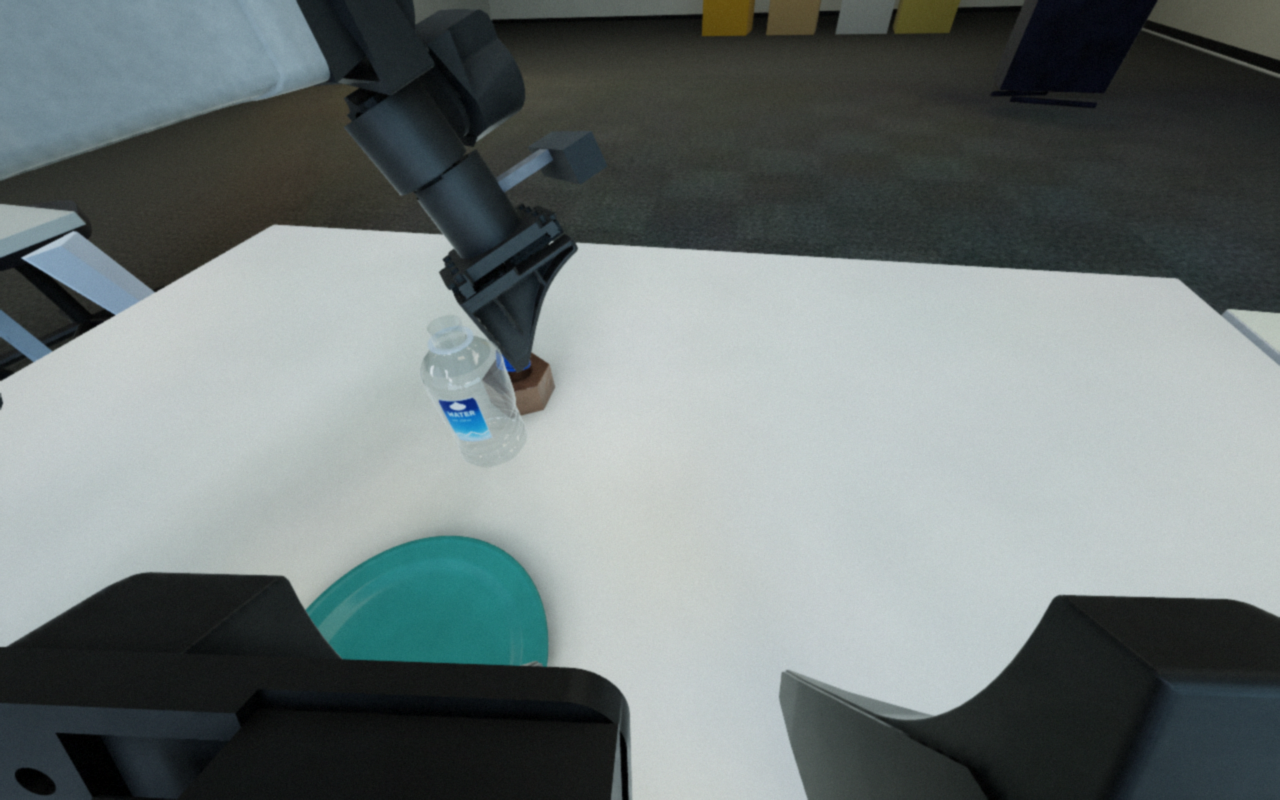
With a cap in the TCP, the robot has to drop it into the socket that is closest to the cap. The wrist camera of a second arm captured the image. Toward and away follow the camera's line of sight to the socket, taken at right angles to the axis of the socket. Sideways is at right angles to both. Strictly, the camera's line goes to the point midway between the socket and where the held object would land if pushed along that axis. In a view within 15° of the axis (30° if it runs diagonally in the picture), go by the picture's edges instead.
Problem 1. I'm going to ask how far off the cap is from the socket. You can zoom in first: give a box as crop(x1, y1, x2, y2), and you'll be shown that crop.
crop(450, 320, 550, 420)
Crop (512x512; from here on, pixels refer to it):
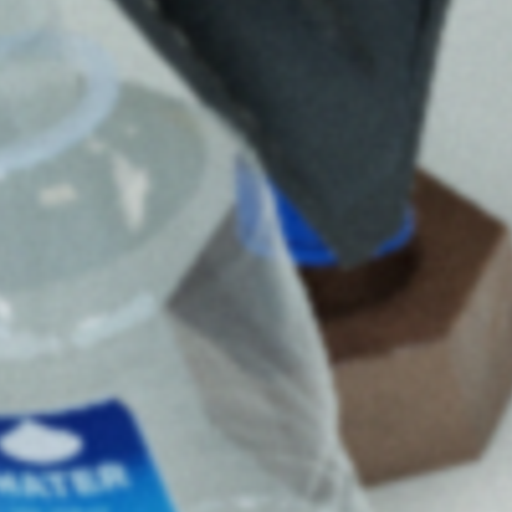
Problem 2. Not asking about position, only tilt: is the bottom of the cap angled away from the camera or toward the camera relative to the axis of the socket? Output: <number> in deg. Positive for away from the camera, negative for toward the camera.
-15
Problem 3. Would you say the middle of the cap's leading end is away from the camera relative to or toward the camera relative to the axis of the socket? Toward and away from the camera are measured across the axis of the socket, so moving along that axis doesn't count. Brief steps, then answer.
Bottom at (326, 231), socket at (337, 263)
Gap along the axis ≈ 12.7 mm
Pushed straight in, it lands at (343, 283)
Its miss has a component of 21.0 px toward the camera
Scale that way ≈ 3.43 px/mm
Offset = 21.0 / 3.43 = 6.1 mm
=> Toward
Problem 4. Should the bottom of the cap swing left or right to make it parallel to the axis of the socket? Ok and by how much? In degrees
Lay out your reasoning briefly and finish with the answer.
Bottom at (326, 231)
10 mm back along its center line: (322, 179)
If it were straight, that would be at (312, 188)
The difference has a component of 12.2 px right
At about 5.79 px/mm, that's 12.2 / 5.79 = 2.1 mm
Its tail end leans asin(2.1 / 10) = 12° that way, so its bottom points left
=> Right, 12°
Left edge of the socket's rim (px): (253, 287)
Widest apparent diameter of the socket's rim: 173 px
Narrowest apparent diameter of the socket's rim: 106 px
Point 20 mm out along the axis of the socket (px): (310, 179)
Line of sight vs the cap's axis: 68°
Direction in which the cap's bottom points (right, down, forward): [-0.06, 0.89, 0.45]
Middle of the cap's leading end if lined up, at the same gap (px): (320, 211)
